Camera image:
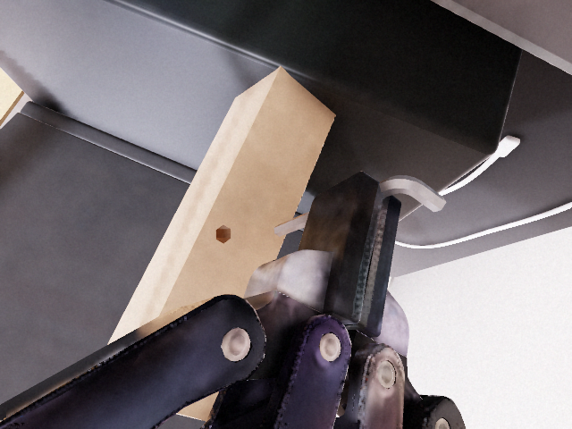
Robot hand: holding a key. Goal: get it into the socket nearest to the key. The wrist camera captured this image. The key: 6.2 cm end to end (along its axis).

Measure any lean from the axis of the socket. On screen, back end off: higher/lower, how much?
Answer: Higher, 11°
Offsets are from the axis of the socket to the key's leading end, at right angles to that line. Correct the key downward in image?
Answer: Yes
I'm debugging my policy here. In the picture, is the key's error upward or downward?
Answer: Upward
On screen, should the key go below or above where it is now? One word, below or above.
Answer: below
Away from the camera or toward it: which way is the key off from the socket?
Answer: away
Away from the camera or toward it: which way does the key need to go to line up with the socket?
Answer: toward
